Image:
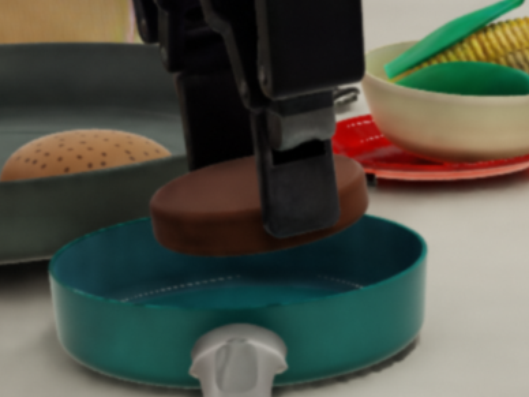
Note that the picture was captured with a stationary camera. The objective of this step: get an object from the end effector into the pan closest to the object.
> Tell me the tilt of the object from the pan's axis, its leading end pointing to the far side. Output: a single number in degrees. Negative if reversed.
1
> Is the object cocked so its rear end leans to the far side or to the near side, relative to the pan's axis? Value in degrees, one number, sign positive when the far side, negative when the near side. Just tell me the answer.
-1
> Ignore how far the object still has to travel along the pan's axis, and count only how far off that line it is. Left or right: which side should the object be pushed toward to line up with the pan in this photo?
left
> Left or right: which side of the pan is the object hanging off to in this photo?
right
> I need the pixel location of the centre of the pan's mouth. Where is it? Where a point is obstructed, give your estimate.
(236,254)
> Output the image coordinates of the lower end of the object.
(261,224)
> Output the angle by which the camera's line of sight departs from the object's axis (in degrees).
74°
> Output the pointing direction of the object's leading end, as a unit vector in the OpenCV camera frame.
[0.17, 0.94, 0.30]
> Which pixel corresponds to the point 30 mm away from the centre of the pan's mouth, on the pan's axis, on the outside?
(232,157)
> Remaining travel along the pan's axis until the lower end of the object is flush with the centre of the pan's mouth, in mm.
8 mm
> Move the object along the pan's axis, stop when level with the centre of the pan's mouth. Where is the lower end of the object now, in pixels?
(263,251)
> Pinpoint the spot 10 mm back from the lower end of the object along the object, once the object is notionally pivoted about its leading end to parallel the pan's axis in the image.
(260,191)
